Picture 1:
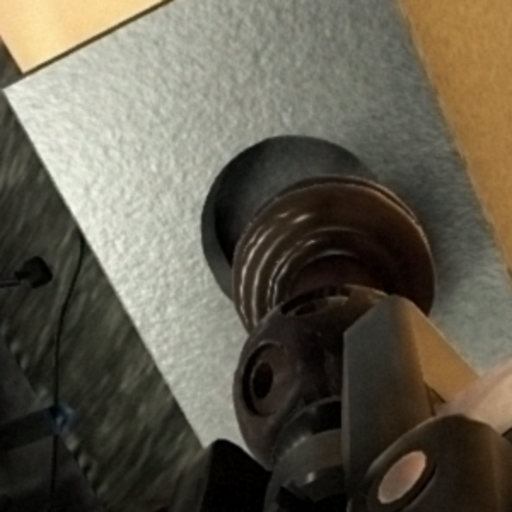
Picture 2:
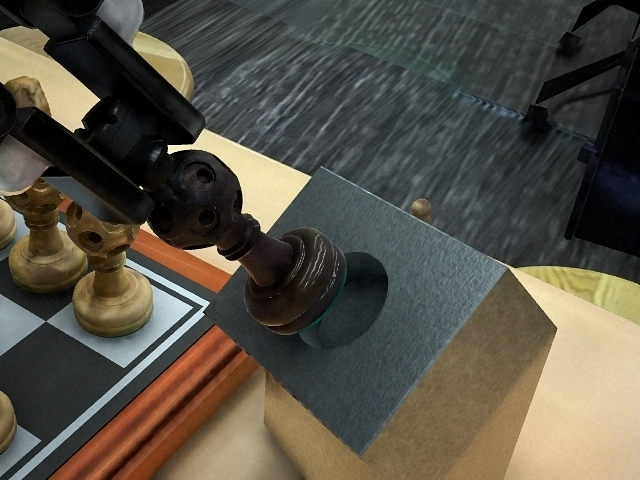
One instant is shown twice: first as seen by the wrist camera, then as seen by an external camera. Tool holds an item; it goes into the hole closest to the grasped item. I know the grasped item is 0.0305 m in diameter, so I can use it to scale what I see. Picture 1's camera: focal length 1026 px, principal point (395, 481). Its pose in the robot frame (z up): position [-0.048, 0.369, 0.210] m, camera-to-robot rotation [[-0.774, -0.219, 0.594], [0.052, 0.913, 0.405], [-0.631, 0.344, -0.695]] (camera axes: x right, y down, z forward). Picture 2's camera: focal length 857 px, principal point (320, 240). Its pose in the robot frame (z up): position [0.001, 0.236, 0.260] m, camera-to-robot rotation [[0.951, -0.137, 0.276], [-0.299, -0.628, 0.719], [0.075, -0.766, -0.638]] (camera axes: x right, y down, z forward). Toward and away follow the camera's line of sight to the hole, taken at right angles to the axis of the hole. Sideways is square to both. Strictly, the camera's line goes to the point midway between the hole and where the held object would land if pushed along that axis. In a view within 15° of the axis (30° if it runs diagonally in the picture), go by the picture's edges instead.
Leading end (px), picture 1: (332, 268)
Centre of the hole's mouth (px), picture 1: (298, 236)
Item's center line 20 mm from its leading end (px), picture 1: (336, 315)
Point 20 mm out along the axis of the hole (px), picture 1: (285, 262)
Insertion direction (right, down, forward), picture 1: [0.00, -0.41, 0.91]
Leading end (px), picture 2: (307, 289)
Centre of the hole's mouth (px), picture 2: (340, 299)
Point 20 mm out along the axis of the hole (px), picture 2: (300, 264)
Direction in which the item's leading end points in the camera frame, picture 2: [0.63, 0.54, 0.56]
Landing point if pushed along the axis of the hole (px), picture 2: (320, 301)
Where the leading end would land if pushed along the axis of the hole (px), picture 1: (335, 259)
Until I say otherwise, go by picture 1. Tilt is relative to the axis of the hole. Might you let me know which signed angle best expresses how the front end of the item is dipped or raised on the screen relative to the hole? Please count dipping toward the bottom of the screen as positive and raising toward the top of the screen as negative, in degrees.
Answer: -7°
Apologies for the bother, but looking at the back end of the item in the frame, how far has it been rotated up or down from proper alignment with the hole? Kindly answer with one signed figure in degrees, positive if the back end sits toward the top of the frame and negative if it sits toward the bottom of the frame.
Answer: -7°
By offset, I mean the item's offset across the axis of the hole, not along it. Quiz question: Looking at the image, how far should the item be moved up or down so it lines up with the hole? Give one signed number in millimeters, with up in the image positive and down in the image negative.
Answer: +4 mm
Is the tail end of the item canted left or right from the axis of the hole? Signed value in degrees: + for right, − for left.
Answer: 5
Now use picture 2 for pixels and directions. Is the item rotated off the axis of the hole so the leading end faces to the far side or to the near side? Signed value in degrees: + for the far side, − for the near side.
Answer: -8
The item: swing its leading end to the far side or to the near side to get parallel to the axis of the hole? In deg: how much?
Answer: 8° to the far side
